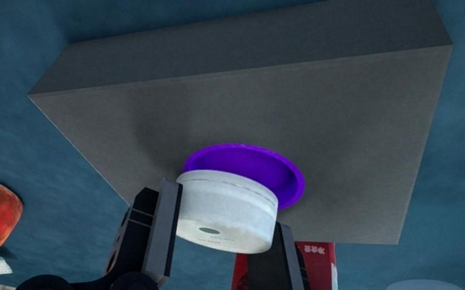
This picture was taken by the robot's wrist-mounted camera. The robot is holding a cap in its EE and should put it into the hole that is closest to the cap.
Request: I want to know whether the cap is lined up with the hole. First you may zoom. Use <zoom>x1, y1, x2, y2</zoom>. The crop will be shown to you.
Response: <zoom>150, 40, 380, 270</zoom>
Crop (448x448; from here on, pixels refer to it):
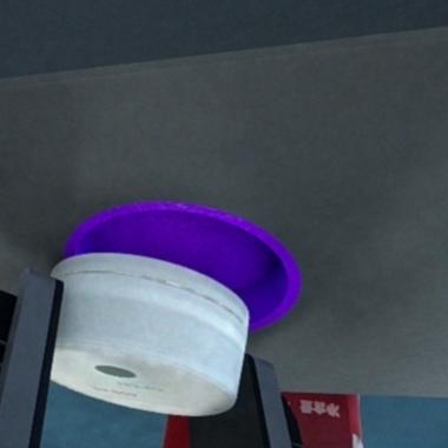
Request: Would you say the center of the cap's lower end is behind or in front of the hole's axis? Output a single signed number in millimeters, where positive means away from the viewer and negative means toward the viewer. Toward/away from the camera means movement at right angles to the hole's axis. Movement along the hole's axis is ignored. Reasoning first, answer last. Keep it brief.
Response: Leading end at (149, 299), hole at (179, 278)
Gap along the axis ≈ 3.7 mm
Pushed straight in, it lands at (152, 283)
Its miss has a component of 10.1 px away from the viewer
Scale that way ≈ 2.66 px/mm
Offset = 10.1 / 2.66 = 3.8 mm
Answer: 3.8
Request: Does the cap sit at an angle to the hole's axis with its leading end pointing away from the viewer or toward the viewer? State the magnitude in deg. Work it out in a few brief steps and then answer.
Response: Leading end at (149, 299)
10 mm back along its center line: (138, 346)
If it were straight, that would be at (140, 343)
The difference has a component of 4.0 px away from the viewer
At about 2.37 px/mm, that's 4.0 / 2.37 = 1.7 mm
Its rear end leans asin(1.7 / 10) = 10° that way, so its leading end points toward the viewer
Answer: toward, 10°
